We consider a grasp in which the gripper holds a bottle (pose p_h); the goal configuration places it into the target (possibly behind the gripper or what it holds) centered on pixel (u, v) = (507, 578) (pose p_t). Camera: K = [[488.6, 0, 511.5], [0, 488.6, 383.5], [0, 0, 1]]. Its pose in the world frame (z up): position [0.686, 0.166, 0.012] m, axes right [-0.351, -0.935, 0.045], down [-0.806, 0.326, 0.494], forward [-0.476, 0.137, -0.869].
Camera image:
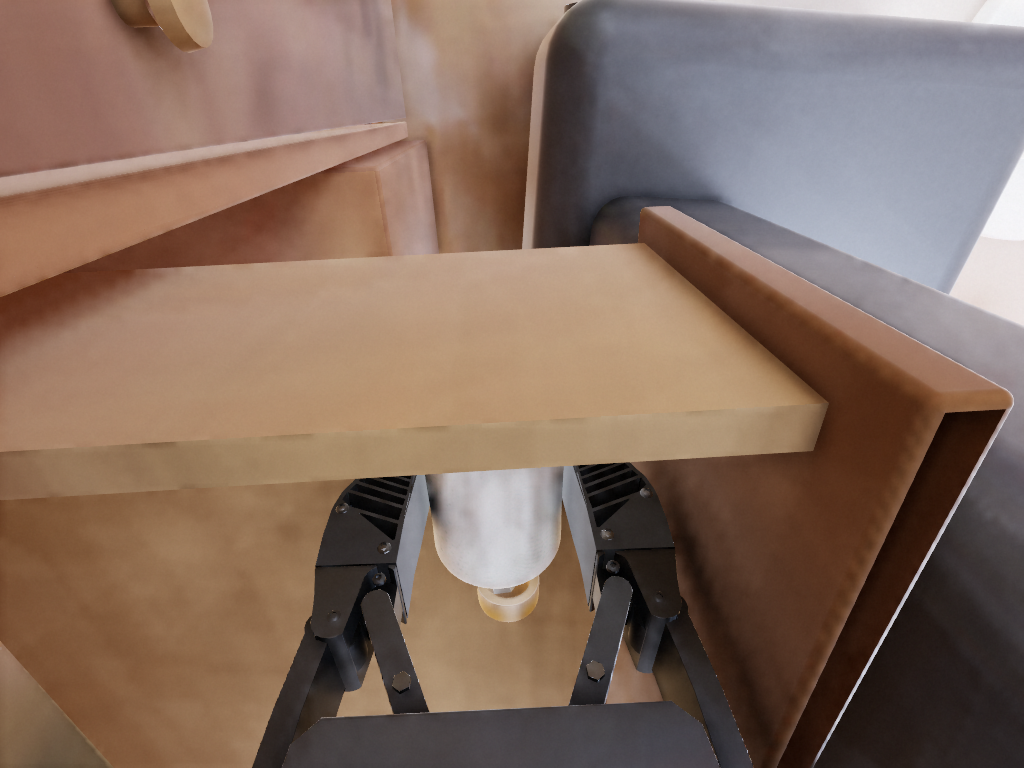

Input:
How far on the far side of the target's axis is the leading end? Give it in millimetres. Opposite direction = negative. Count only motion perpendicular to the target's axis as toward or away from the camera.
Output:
+0.2
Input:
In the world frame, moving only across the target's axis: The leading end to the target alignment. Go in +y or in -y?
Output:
-y
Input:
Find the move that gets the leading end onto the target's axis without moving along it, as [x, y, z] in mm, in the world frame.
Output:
[-1.0, -3.0, 0.2]
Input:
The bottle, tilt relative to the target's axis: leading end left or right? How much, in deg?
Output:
0°
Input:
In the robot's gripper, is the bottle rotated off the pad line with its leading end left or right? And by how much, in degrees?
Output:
0°
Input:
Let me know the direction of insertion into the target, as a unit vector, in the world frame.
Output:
[-0.95, 0.33, 0.01]
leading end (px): (500, 576)
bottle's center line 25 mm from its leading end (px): (498, 534)
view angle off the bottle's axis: 39°
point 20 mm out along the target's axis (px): (506, 545)
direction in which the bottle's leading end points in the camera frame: [0.02, 0.87, 0.50]
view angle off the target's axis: 39°
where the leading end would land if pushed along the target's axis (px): (500, 578)
